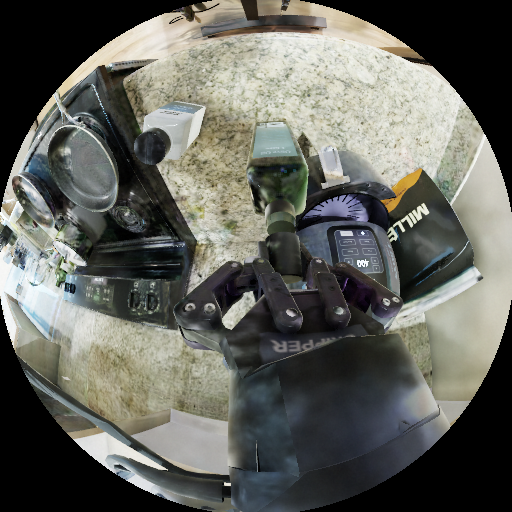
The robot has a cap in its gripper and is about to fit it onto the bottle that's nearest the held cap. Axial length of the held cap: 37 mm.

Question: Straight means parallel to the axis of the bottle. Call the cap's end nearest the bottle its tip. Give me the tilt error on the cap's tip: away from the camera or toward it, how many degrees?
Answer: Toward the camera, 11°
